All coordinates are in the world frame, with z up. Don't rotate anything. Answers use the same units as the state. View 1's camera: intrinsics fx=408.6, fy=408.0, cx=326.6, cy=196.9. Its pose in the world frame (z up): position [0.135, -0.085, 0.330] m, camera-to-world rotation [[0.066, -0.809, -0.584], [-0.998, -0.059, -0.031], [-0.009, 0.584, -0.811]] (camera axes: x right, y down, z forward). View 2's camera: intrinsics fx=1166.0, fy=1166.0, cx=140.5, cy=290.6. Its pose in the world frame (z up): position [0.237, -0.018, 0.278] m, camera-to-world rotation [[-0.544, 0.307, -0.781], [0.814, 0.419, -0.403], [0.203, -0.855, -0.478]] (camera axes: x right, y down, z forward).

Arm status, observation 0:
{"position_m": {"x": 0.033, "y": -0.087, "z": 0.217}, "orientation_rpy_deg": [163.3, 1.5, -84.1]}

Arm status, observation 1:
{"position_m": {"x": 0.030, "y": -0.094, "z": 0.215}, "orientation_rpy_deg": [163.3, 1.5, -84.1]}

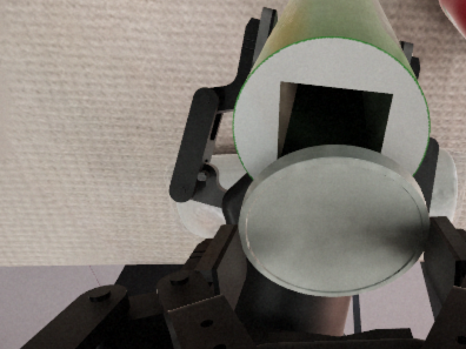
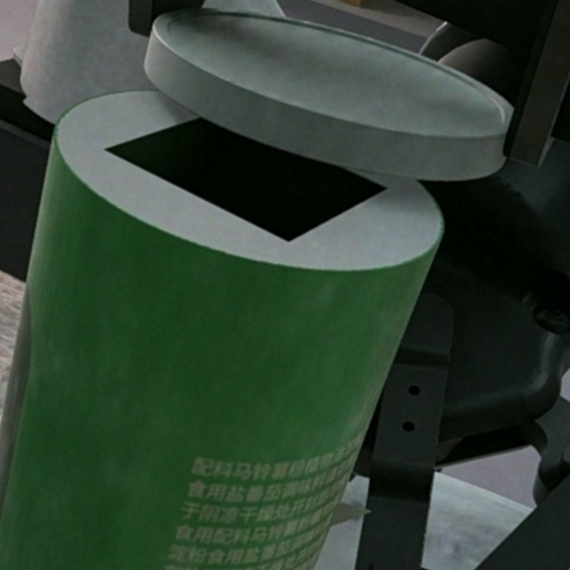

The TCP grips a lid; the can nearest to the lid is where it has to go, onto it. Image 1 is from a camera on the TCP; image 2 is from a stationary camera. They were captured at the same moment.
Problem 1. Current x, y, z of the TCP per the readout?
{"x": 0.030, "y": -0.094, "z": 0.215}
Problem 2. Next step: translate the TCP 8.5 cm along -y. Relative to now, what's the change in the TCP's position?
{"x": 0.000, "y": -0.085, "z": 0.000}
